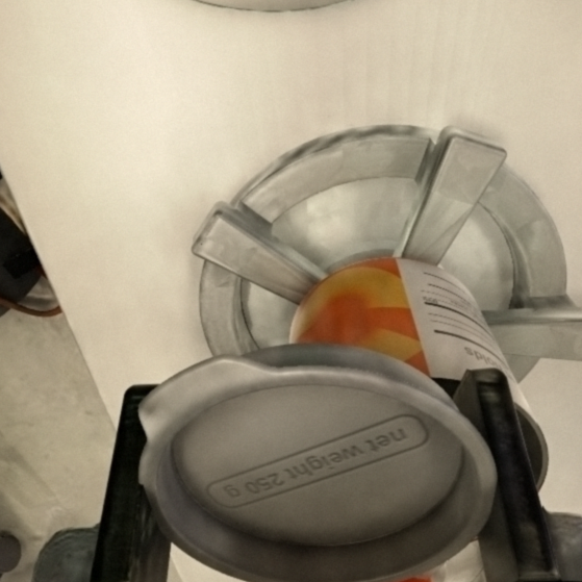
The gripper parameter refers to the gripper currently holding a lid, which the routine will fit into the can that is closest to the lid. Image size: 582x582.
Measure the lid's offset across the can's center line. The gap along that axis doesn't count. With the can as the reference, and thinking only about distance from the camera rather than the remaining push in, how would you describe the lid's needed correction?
Further from the camera

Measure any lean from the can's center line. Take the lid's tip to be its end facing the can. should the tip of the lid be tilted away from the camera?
yes

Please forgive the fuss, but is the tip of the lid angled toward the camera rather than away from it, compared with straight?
Yes

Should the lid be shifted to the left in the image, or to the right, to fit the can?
It should be shifted to the right.
